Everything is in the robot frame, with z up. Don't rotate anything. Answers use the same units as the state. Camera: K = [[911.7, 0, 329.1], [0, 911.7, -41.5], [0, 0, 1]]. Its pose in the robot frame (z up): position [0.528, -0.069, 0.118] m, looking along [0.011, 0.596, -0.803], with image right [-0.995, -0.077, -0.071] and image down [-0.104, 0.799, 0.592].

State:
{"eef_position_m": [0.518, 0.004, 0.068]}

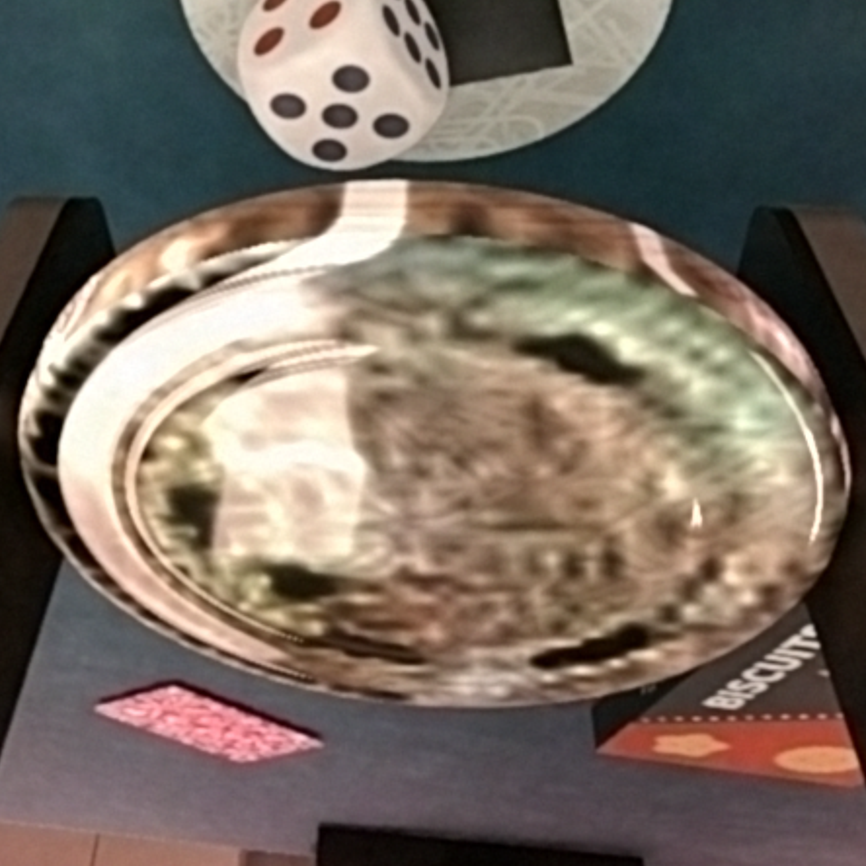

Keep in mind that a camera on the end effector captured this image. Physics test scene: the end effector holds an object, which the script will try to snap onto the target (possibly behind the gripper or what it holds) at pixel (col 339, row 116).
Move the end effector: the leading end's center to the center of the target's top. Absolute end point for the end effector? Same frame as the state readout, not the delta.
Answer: [0.526, 0.000, 0.036]
